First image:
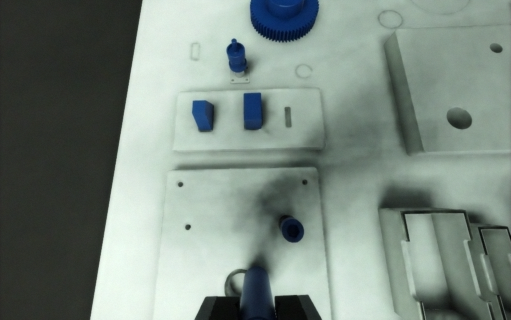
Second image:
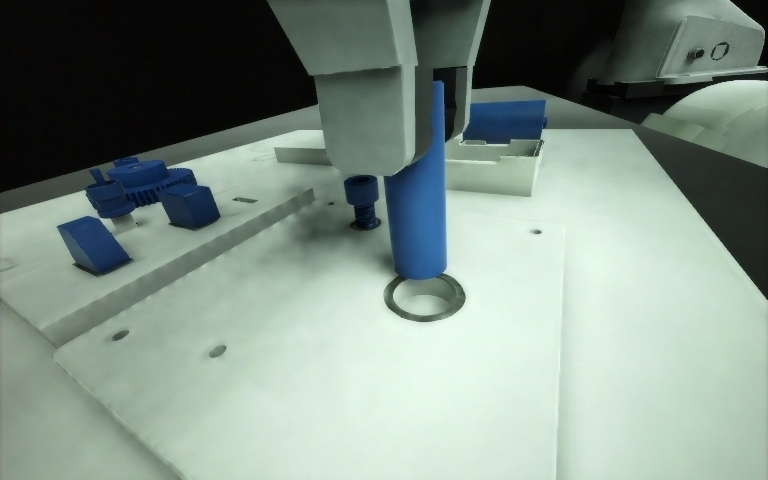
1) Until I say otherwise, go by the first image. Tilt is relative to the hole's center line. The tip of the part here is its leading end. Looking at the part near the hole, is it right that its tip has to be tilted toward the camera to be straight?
Yes
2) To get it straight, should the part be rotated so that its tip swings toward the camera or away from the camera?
Toward the camera
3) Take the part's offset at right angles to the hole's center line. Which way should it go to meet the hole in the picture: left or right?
Left
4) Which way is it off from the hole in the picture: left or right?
Right
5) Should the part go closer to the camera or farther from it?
Farther
